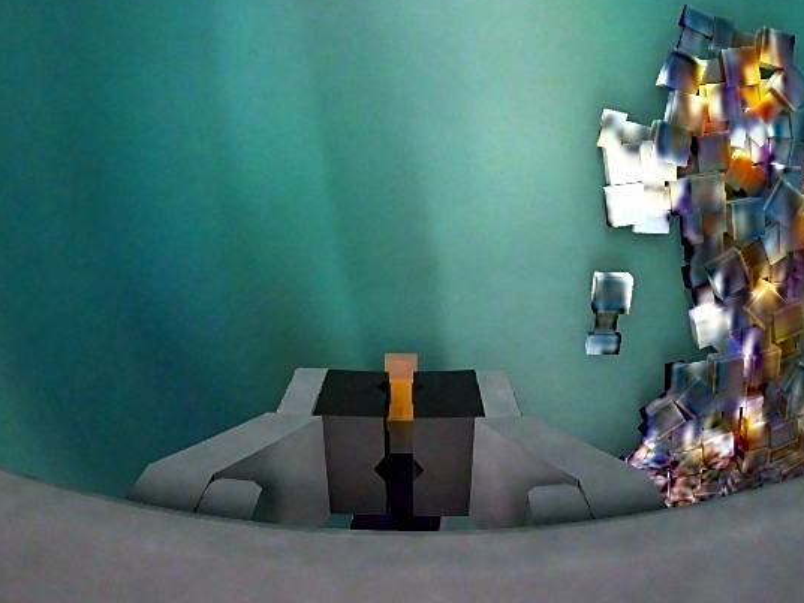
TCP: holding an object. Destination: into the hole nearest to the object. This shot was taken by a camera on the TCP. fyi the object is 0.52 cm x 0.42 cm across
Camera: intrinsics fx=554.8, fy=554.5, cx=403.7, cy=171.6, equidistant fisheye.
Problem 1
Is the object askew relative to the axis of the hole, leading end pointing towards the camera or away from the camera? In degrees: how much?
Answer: 13° towards
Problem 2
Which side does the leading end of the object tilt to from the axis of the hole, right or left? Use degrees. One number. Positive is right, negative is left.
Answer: -1
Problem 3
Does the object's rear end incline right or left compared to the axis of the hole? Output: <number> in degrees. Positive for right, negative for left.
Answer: 1
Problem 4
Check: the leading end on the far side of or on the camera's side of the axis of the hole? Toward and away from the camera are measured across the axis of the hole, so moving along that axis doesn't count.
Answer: far side
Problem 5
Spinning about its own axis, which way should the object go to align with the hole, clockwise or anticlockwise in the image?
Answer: It should go clockwise.
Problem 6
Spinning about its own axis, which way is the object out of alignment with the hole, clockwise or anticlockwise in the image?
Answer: It's out anticlockwise.
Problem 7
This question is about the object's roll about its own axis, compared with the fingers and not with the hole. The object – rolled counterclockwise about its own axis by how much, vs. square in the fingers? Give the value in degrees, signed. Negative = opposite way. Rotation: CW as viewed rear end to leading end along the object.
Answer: 0
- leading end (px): (401, 445)
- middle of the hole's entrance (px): (404, 514)
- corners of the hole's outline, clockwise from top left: (390, 501), (423, 505), (419, 528), (385, 523)
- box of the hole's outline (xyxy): [385, 501, 423, 528]
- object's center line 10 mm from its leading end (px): (401, 397)
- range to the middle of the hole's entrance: 10.4 cm
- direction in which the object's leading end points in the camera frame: [0.01, 0.98, 0.18]
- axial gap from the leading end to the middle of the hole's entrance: 13 mm
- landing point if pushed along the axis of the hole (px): (403, 488)
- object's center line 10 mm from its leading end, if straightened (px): (400, 407)
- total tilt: 13°
